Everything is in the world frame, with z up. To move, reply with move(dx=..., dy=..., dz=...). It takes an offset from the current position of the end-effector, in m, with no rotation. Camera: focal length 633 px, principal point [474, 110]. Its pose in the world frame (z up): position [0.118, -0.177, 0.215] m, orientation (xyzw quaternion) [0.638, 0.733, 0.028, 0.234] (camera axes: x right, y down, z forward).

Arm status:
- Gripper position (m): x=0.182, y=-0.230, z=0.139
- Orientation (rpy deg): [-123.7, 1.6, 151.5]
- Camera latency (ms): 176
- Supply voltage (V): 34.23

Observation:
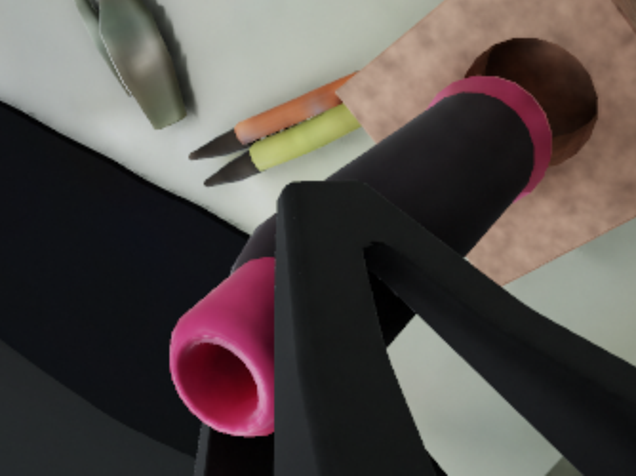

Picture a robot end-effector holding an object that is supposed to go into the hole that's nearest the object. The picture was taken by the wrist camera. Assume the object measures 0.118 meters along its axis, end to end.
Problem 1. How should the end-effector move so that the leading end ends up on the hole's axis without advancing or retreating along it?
move(dx=-0.011, dy=0.010, dz=0.000)
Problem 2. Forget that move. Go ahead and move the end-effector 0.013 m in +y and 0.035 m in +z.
move(dx=0.000, dy=0.013, dz=0.035)
